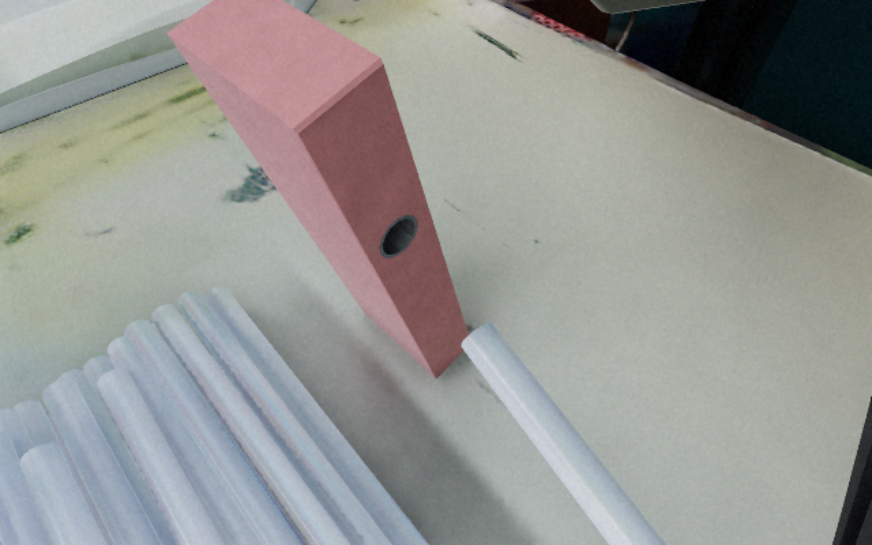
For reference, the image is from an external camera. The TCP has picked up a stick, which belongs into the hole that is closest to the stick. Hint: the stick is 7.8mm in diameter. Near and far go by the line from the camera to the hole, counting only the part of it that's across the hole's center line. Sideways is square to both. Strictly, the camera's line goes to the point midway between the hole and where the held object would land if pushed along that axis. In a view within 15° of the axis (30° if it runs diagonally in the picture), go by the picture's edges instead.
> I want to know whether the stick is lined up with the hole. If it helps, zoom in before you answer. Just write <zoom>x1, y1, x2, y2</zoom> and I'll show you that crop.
<zoom>330, 140, 620, 430</zoom>
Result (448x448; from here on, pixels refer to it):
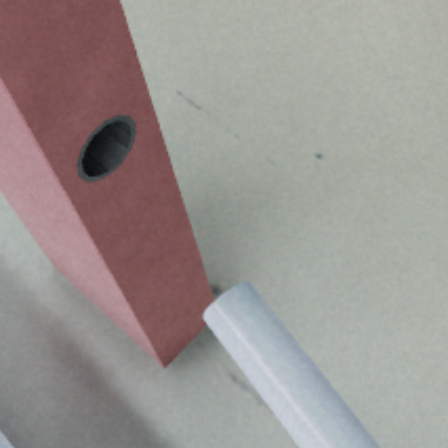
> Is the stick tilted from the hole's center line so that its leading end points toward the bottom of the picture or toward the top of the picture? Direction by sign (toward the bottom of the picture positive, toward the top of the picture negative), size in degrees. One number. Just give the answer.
-13
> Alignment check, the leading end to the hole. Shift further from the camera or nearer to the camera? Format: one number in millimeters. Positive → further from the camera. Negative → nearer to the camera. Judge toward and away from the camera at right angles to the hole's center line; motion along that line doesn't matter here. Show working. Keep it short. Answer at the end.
Leading end at (225, 298), hole at (107, 149)
Gap along the axis ≈ 24.7 mm
Pushed straight in, it lands at (98, 192)
Its miss has a component of 20.5 px further from the camera
Scale that way ≈ 3.72 px/mm
Offset = 20.5 / 3.72 = 5.5 mm
Final answer: -5.5
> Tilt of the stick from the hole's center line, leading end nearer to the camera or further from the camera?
Nearer
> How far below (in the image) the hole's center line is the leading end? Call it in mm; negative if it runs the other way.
5.4
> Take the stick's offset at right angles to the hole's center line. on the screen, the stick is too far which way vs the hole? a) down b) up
a
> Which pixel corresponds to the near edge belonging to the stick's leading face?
(219, 295)
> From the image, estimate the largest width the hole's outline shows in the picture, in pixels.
65 px
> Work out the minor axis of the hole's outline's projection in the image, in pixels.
35 px
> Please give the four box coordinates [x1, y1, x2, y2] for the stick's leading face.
[201, 279, 249, 317]
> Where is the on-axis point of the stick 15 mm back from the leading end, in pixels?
(299, 394)
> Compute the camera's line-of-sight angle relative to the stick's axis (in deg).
79°
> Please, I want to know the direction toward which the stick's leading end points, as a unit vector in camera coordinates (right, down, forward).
[-0.58, -0.75, 0.32]
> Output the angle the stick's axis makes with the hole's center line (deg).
15°
